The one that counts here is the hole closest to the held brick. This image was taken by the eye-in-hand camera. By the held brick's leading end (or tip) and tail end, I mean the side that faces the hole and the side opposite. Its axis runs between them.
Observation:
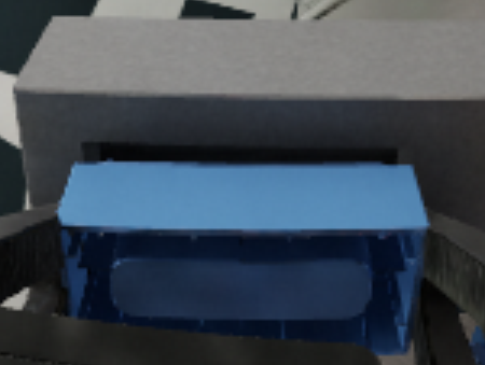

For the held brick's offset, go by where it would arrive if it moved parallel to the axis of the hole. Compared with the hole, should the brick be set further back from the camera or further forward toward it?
Further back
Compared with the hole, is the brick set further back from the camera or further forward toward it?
Further forward
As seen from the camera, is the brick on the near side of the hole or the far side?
near
